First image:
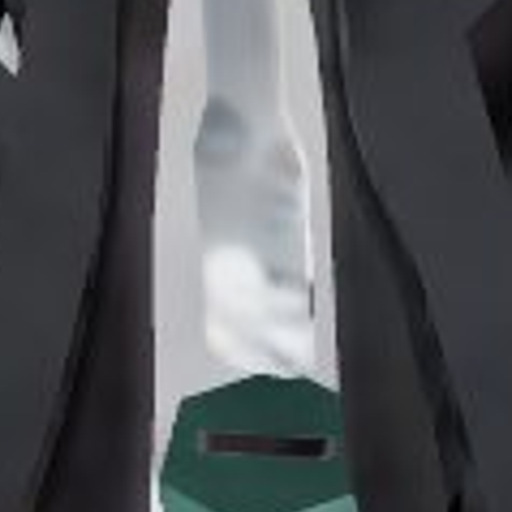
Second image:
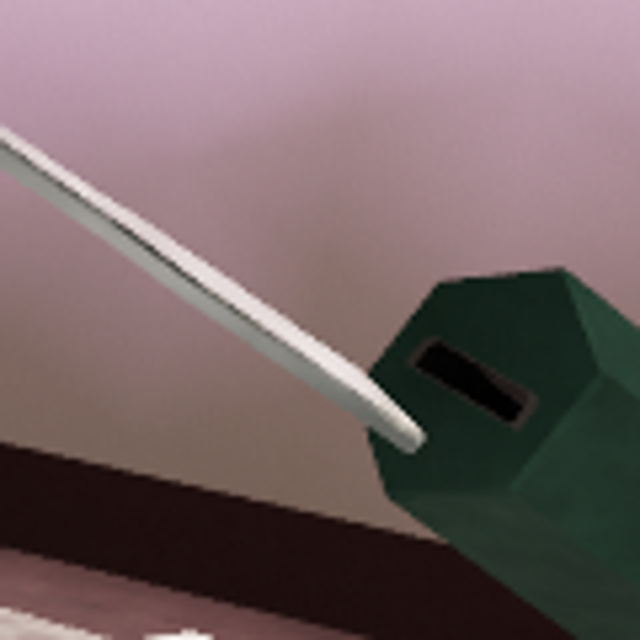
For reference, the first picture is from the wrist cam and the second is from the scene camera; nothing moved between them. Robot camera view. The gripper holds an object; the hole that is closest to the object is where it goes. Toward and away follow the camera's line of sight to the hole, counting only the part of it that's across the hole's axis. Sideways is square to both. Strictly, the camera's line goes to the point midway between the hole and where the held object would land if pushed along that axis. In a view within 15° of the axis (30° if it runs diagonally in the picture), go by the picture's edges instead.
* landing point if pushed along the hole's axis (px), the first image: (264, 400)
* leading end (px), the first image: (260, 369)
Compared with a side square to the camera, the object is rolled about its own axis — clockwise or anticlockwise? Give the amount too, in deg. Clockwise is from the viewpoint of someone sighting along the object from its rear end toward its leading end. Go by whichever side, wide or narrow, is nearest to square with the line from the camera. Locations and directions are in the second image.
clockwise, 8°
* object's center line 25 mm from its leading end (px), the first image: (244, 86)
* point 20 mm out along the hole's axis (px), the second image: (245, 204)
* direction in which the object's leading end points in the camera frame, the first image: [-0.02, 0.70, 0.71]
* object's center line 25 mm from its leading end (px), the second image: (82, 202)
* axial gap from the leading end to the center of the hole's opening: 3.1 mm
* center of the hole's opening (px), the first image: (265, 445)
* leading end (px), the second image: (398, 421)
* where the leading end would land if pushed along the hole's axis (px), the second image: (432, 447)
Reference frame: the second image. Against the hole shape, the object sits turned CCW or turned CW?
CW
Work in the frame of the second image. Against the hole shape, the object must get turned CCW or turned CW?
CCW
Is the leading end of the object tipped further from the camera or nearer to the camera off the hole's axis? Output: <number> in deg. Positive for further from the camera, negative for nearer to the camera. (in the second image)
-3
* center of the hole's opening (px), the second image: (472, 380)
